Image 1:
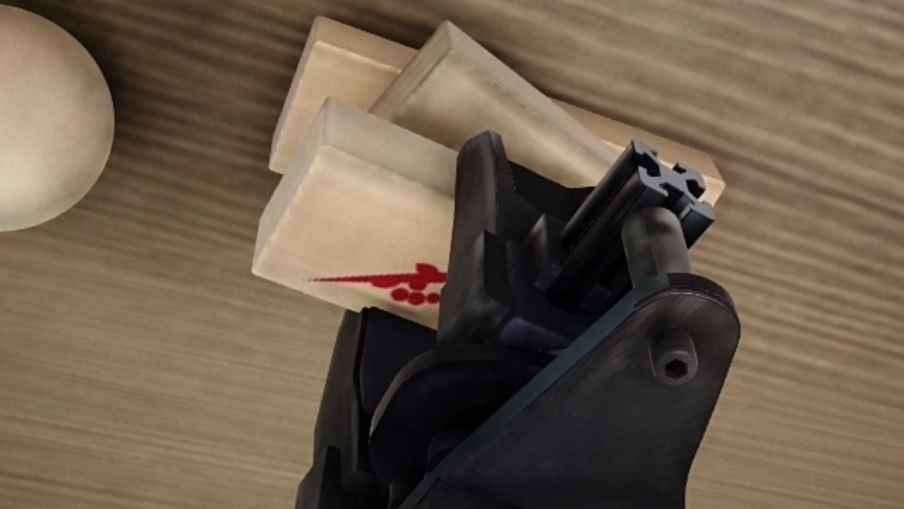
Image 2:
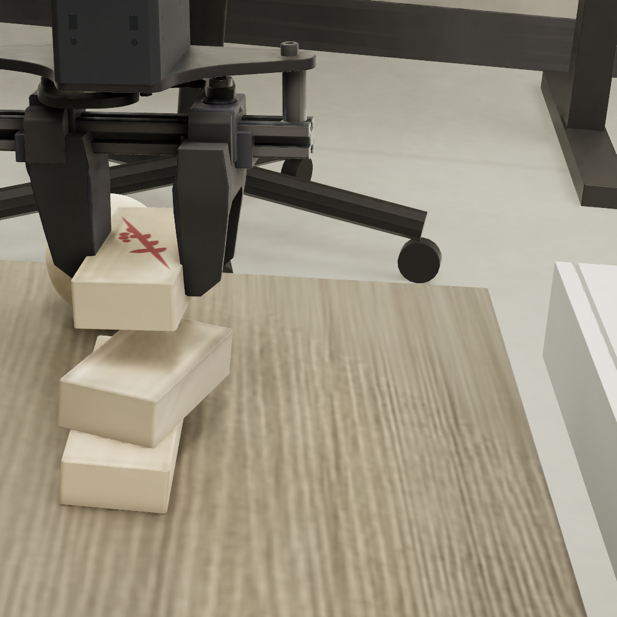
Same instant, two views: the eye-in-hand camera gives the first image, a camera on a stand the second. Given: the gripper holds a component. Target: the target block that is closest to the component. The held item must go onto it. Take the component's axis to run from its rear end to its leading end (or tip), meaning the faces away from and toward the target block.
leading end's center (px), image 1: [450, 225]
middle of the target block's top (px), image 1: [521, 197]
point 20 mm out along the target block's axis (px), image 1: [536, 255]
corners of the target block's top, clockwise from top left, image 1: [451, 46], [685, 226], [581, 323], [347, 166]
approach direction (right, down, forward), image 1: [-0.07, -0.55, 0.83]
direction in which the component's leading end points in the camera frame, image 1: [-0.04, -0.64, 0.77]
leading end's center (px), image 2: [146, 289]
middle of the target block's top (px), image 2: [149, 352]
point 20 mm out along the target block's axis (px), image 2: [153, 287]
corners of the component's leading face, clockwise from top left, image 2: [120, 251], [213, 253], [175, 331], [73, 329]
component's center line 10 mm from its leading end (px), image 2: [144, 257]
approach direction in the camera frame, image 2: [-0.09, 0.93, 0.36]
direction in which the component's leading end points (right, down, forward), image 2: [0.03, 0.93, 0.38]
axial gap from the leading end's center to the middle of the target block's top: 13 mm
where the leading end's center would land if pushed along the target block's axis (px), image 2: [143, 332]
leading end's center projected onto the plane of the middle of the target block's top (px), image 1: [445, 187]
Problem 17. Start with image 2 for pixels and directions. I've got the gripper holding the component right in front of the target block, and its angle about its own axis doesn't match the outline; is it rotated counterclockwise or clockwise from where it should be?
It's rotated 11.4° counterclockwise from where it should be.
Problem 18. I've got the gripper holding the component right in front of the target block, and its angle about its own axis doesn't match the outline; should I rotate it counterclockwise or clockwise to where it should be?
Rotate it 11.4° clockwise.
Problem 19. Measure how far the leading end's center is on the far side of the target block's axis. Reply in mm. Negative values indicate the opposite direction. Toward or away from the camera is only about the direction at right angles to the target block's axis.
15
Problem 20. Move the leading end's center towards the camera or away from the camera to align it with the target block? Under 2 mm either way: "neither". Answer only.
towards
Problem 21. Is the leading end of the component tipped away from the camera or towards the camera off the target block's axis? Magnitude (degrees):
away, 0.4 degrees
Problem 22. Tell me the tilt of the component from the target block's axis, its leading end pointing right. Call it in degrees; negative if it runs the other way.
6.7
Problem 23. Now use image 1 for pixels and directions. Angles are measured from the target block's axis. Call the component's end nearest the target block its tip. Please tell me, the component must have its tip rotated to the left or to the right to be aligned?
To the left.
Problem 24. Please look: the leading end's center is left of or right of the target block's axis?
left
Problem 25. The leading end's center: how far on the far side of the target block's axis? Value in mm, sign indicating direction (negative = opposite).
-5
